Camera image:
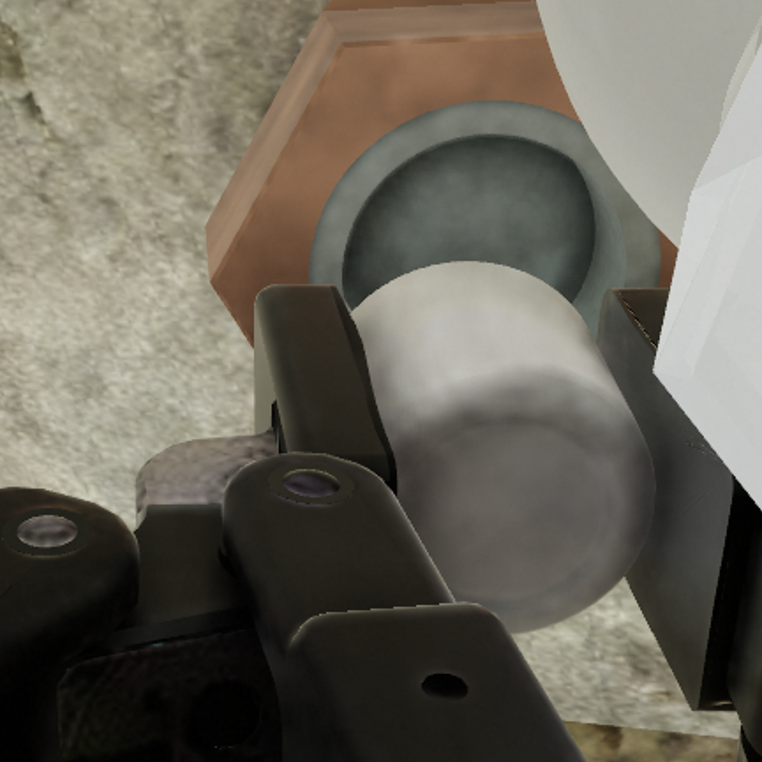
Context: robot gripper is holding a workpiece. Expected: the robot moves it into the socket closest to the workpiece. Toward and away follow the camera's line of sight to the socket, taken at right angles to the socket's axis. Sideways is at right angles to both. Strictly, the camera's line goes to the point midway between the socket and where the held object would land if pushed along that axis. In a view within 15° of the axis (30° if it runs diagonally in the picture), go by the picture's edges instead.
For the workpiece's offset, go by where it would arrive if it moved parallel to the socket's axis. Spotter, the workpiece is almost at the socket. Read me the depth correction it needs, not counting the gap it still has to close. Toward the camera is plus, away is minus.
+2 mm
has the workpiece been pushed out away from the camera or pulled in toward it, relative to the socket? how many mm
pushed out away from the camera, 2 mm
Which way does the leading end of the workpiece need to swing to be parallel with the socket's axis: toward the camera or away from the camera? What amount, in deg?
Away, 6°
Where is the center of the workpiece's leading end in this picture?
(458, 389)
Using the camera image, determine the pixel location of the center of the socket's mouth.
(483, 272)
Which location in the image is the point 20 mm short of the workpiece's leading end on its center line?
(495, 491)
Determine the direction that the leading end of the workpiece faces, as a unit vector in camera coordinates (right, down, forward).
[0.04, -0.39, 0.92]
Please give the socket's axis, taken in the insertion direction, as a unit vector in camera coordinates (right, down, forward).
[0.05, -0.28, 0.96]
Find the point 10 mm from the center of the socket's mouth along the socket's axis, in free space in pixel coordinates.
(500, 298)
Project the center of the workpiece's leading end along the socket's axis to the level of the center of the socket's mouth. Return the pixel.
(424, 319)
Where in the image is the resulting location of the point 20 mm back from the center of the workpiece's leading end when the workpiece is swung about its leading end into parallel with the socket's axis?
(494, 466)
